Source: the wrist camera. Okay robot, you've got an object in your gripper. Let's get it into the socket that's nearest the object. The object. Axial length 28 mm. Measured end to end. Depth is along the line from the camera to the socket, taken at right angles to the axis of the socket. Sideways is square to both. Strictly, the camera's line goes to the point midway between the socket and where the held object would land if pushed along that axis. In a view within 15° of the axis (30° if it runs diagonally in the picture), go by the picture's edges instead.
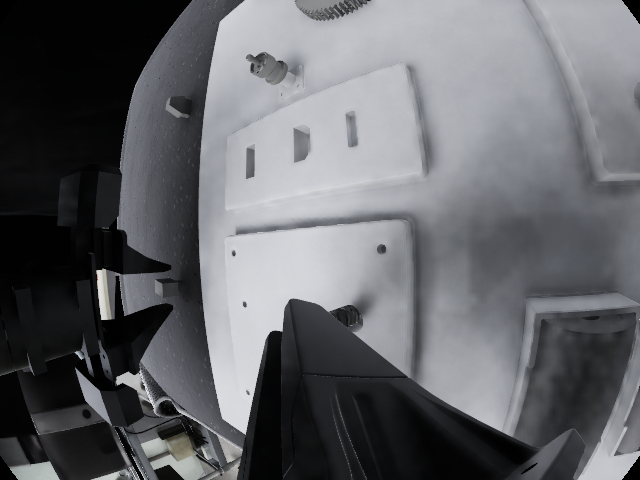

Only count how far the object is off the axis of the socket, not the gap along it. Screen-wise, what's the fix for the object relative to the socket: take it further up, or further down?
Take it further down on the screen.

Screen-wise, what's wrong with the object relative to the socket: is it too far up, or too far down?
It's too far up on the screen.

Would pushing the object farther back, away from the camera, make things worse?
No

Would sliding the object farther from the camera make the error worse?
No

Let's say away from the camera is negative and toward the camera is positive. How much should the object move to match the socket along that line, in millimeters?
-2.7 mm
